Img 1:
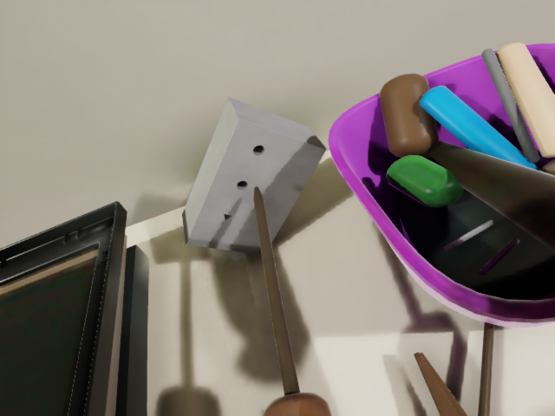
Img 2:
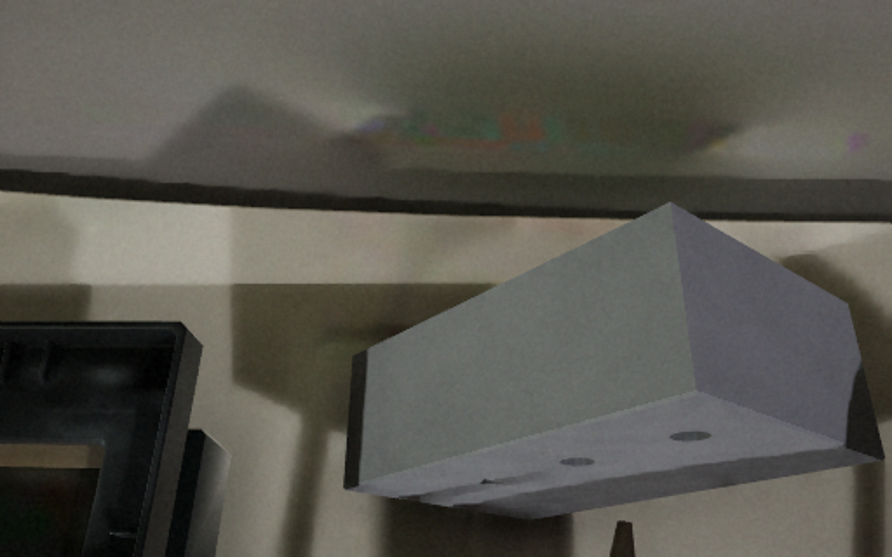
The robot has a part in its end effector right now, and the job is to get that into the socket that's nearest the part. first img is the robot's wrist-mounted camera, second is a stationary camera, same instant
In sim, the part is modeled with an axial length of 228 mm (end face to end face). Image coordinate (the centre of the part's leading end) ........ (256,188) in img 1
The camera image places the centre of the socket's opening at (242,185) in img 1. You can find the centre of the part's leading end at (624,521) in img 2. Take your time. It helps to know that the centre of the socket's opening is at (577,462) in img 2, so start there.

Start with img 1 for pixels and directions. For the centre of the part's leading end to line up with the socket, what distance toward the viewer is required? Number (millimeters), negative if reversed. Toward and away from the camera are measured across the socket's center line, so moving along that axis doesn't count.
-2.7
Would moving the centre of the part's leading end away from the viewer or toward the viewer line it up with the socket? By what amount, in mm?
Away, 2.7 mm
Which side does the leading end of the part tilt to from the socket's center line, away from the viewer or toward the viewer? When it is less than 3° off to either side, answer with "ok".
Toward
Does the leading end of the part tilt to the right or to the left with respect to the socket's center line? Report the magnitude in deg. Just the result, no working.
Right, 8.4°
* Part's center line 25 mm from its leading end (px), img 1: (262,221)
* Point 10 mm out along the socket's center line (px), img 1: (245,195)
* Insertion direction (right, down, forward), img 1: [-0.28, -0.60, 0.75]
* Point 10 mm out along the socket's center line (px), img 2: (581,519)
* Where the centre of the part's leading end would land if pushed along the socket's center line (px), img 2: (619,458)
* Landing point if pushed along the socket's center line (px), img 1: (252,177)
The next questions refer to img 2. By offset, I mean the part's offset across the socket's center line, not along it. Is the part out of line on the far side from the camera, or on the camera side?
On the camera side, 1.5 mm.
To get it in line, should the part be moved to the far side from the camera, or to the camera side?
To the far side from the camera, 1.5 mm.
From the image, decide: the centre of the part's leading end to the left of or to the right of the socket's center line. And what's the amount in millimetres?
Right, 7.3 mm
